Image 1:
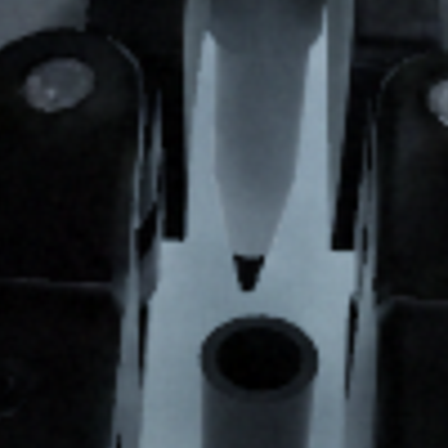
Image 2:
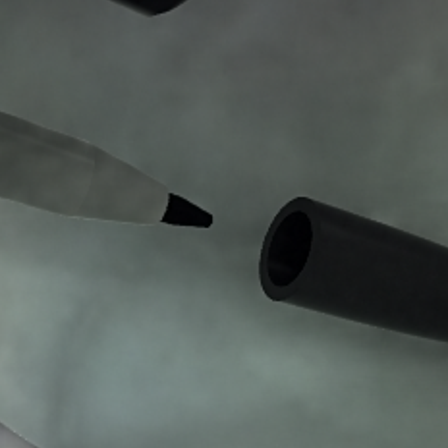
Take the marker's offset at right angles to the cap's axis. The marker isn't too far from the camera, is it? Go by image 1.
No, it isn't.
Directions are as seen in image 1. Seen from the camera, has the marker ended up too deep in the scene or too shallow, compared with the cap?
Too shallow
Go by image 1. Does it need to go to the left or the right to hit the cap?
right
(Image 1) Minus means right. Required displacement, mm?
-2 mm
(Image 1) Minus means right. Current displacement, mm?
2 mm
